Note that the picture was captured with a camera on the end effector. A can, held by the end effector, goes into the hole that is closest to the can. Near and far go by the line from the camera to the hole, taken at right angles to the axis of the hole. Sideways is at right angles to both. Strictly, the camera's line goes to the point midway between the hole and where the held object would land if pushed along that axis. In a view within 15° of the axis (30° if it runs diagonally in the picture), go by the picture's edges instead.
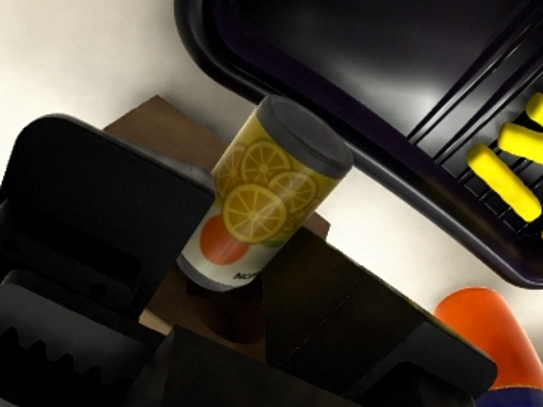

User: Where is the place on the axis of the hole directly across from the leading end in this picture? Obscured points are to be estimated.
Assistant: (244, 285)
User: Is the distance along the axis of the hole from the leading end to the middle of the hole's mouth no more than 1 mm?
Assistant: No
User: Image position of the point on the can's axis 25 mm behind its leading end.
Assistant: (251, 204)
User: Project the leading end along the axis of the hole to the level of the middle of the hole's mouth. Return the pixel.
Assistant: (196, 274)
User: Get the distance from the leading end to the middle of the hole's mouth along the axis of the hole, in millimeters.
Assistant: 7.2
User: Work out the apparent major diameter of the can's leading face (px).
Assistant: 78
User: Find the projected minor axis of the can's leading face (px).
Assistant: 48
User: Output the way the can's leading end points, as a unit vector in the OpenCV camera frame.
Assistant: [-0.50, 0.59, 0.63]
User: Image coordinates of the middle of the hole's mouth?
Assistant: (233, 297)
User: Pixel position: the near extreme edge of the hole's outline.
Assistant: (207, 327)
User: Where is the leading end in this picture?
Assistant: (207, 261)
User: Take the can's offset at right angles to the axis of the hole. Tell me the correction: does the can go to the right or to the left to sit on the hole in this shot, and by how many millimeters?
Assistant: To the right, 13.7 millimeters
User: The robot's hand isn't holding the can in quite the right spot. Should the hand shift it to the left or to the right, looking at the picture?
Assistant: It should shift it to the right.
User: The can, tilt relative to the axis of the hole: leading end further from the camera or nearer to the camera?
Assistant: Nearer
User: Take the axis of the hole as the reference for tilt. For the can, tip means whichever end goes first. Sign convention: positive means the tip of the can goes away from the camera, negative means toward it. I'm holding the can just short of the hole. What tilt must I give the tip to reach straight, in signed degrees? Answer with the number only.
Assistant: 5
